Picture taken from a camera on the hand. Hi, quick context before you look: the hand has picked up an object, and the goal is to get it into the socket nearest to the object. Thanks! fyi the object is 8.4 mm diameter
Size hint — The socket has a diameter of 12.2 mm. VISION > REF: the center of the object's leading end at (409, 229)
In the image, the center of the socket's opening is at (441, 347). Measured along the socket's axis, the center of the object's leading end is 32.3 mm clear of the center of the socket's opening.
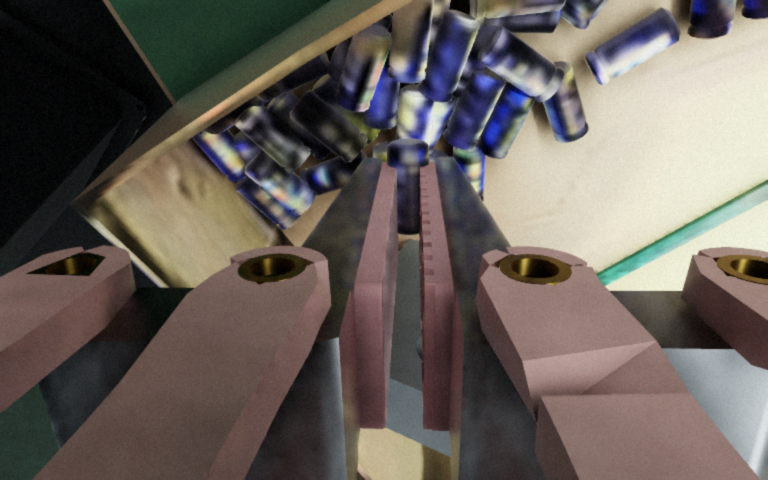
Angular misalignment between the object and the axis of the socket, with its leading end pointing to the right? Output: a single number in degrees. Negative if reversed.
+1

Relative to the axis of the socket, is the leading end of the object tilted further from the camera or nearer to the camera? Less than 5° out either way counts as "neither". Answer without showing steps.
Nearer

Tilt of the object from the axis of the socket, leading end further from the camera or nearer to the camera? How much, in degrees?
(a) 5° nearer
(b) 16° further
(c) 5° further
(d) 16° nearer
d

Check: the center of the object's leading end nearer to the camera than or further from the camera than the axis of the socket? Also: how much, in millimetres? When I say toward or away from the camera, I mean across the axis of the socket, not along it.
Further, 4.4 mm

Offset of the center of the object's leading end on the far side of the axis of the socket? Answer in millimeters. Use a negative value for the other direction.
+4.4
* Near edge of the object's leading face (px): (408, 236)
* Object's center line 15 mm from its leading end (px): (407, 158)
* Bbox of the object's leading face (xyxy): [389, 222, 429, 236]
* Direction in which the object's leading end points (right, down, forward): [0.04, 0.92, 0.38]
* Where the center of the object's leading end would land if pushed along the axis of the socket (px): (410, 332)
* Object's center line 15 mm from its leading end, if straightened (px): (408, 167)
